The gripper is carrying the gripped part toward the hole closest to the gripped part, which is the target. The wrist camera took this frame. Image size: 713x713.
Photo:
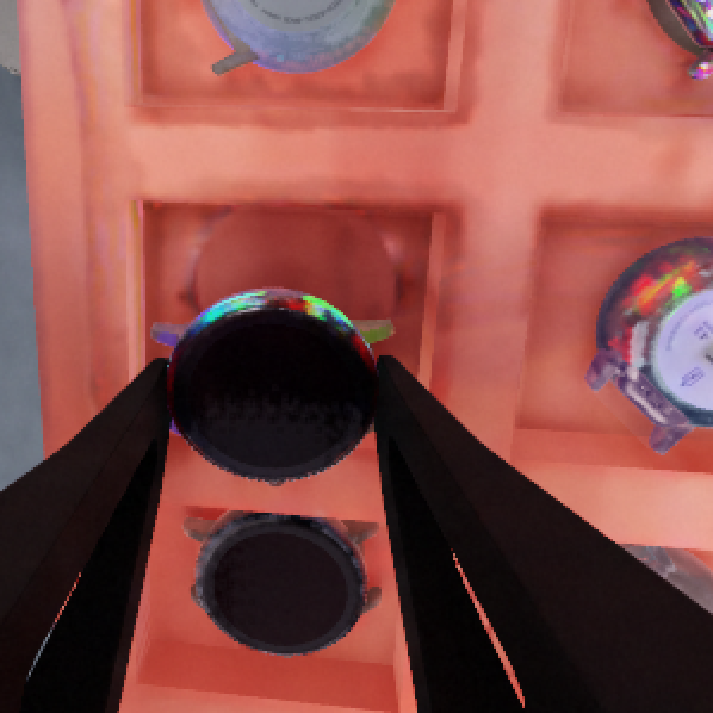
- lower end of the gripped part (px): (273, 366)
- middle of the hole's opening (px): (277, 329)
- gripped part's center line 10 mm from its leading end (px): (271, 395)
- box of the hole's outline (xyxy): [122, 198, 446, 455]
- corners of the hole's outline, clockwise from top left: (122, 198), (446, 212), (425, 455), (129, 431)
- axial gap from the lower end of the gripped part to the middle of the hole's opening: 3.2 mm
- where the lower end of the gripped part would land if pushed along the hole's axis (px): (274, 358)
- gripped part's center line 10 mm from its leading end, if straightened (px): (268, 392)
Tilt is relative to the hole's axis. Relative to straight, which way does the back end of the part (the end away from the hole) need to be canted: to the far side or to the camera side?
Camera side
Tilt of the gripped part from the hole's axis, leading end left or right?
left
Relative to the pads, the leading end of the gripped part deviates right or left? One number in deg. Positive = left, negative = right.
-1
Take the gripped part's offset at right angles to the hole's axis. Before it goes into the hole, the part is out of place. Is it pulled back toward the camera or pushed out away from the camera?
Pushed out
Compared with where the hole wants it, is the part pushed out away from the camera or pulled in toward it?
Pushed out
